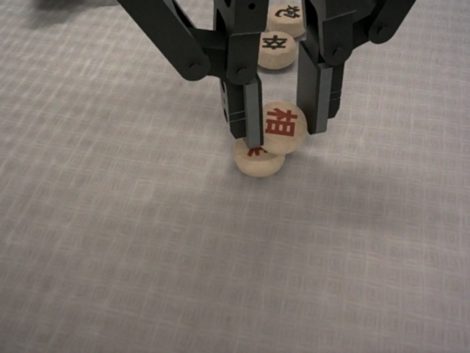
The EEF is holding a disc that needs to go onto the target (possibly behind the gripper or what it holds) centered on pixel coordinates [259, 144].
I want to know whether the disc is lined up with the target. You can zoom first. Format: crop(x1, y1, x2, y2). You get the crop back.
crop(180, 70, 340, 230)
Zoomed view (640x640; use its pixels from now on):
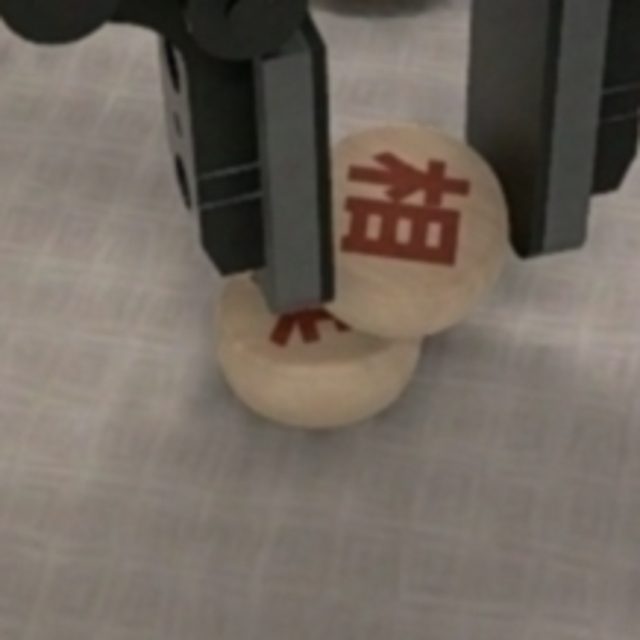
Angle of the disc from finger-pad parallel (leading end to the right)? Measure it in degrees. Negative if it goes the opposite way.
0
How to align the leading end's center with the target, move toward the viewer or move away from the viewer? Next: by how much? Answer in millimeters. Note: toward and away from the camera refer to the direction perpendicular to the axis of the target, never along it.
2.4 mm toward
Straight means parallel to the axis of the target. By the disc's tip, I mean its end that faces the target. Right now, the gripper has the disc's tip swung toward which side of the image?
Left
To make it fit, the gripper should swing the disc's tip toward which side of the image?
Right
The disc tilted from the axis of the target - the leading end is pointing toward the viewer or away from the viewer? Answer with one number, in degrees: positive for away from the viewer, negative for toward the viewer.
17
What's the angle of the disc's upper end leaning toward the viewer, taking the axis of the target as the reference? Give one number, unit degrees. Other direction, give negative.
17
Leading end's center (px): (395, 253)
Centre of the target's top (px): (317, 298)
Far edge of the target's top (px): (317, 230)
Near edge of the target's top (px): (317, 369)
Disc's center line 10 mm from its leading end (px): (404, 209)
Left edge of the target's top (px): (218, 300)
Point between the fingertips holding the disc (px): (402, 186)
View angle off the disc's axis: 30 degrees
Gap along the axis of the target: 4.6 mm
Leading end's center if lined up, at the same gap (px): (316, 269)
